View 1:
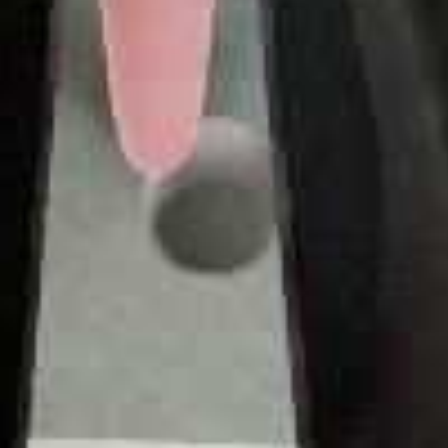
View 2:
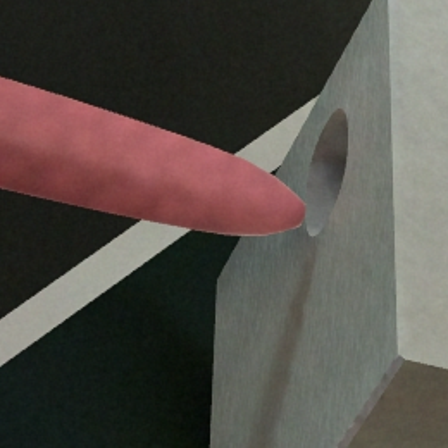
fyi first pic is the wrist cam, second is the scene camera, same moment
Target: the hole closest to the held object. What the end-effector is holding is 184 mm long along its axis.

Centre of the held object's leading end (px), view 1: (157, 163)
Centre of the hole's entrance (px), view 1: (212, 192)
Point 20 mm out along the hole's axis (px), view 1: (212, 71)
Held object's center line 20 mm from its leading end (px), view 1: (157, 45)
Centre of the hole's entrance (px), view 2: (326, 172)
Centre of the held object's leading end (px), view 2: (301, 214)
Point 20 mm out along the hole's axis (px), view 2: (152, 128)
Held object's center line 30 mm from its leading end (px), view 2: (34, 143)
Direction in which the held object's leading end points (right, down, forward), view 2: [0.92, 0.28, 0.29]
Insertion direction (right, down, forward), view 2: [0.92, 0.26, 0.28]
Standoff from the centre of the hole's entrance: 0.2 cm
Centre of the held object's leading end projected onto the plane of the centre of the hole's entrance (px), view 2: (322, 219)
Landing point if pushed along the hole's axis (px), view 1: (157, 177)
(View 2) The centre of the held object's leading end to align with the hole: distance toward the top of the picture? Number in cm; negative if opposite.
0.5
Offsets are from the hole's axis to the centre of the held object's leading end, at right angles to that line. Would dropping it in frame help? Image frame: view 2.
No
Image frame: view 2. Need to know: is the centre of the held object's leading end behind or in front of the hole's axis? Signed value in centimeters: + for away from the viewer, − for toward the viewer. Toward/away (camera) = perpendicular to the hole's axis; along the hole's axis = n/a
-0.3
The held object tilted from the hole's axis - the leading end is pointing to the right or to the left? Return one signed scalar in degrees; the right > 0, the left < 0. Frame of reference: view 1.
-1
